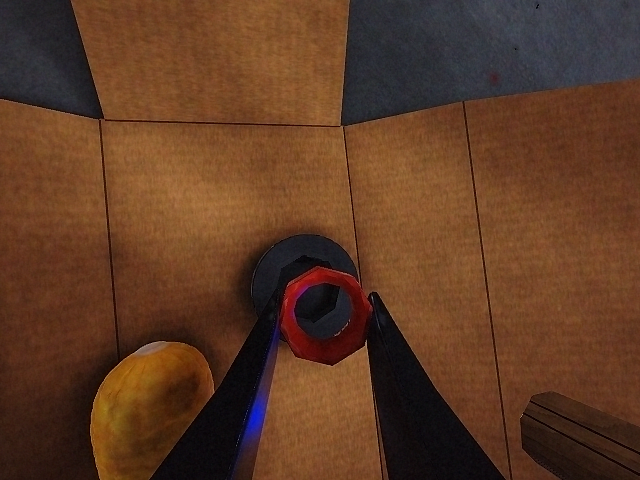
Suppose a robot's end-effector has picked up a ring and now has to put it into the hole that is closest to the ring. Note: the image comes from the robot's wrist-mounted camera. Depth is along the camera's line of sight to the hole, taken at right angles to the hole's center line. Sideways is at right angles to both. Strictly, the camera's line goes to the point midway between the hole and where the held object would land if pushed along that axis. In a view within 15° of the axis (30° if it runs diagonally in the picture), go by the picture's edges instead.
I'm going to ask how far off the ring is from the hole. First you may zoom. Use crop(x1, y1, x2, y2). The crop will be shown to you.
crop(220, 220, 400, 400)
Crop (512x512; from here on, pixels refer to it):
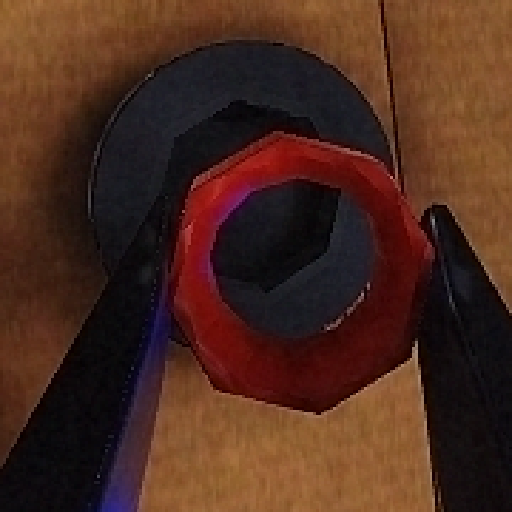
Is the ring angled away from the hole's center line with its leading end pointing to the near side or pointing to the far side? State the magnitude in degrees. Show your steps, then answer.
Leading end at [292, 250]
10 mm back along its center line: [297, 266]
If it were straight, that would be at [314, 263]
The difference has a component of 13.2 px to the near side
At about 7.25 px/mm, that's 13.2 / 7.25 = 1.8 mm
Its tail end leans asin(1.8 / 10) = 10° that way, so its leading end points to the far side
So: far side, 10 deg
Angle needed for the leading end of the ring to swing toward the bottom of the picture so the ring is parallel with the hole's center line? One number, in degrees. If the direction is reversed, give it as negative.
8
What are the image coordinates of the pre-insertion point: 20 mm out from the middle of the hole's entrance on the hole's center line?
[282, 210]
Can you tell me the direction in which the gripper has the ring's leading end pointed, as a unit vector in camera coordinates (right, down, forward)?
[-0.06, 0.04, 1.00]
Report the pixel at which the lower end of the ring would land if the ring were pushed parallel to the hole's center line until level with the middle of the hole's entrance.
[242, 219]
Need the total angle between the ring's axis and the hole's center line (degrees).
13 deg
